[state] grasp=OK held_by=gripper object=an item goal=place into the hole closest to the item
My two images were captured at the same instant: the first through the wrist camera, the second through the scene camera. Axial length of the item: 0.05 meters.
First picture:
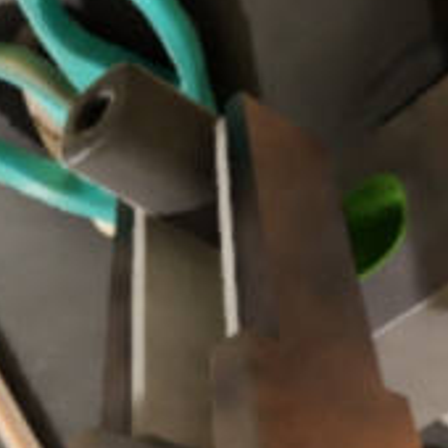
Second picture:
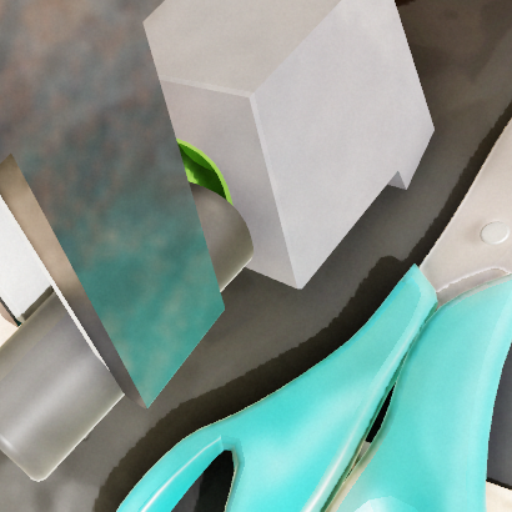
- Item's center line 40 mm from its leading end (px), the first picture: [137, 135]
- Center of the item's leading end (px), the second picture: [206, 217]

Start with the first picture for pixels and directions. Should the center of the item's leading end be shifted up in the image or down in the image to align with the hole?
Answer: Up

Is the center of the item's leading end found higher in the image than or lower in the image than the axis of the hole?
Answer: Lower
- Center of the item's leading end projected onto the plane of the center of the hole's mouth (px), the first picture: [322, 244]
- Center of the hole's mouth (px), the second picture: [177, 177]
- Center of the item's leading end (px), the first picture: [308, 235]
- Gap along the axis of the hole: 3.8 mm
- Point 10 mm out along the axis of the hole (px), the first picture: [320, 207]
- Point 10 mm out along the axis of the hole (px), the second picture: [141, 216]
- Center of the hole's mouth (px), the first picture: [358, 231]

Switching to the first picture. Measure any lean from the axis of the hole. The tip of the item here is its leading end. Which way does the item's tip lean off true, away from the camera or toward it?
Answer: Away

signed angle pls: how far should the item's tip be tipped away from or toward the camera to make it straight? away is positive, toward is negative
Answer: -2°
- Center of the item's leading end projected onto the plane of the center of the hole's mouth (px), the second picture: [220, 202]

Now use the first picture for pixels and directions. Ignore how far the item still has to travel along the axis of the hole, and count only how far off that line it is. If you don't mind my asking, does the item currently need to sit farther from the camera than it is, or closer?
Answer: closer
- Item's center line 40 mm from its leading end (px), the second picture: [38, 393]
